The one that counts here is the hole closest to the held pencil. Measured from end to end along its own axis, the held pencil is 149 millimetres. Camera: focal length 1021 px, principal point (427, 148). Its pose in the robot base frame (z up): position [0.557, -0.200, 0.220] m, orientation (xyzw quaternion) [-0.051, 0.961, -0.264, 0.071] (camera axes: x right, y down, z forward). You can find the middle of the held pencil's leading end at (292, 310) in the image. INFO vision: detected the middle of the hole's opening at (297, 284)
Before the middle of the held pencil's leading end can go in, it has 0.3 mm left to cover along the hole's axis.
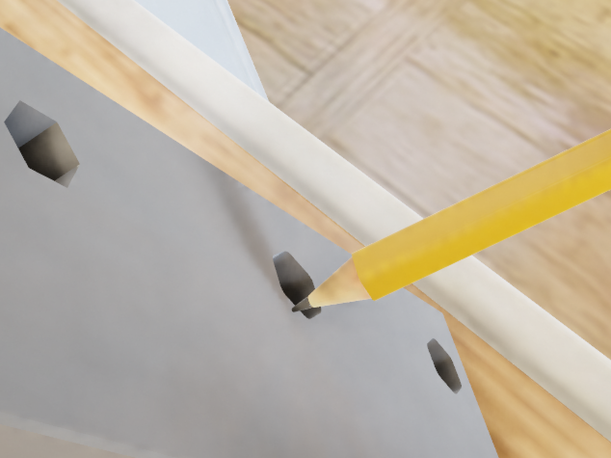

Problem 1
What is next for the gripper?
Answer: Tilt the held pencil's rear end 5 degrees toward the top of the picture and 4 degrees nearer to the camera, pivoting on its leading end. Move the held pencil 3 mm toward the top of the picture and 7 mm further from the camera. Then slide it straight in.
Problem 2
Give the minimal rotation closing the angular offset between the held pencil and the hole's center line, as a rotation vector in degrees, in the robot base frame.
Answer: [-2, 6, 2]
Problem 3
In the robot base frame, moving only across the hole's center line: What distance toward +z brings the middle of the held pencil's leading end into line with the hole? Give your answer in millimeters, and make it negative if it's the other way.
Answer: -5
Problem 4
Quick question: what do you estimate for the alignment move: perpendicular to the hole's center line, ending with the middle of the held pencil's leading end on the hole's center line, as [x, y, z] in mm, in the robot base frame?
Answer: [1.3, -6.2, -4.8]
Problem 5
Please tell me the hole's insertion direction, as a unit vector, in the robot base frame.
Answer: [0.83, 0.45, -0.34]
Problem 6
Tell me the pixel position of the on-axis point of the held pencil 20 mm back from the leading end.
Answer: (417, 250)
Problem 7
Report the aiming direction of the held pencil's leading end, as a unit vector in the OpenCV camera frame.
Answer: [-0.89, 0.44, 0.14]
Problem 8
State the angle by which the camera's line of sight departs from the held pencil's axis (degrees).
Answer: 71
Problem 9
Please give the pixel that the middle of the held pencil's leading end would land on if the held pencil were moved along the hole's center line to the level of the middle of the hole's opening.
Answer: (290, 311)
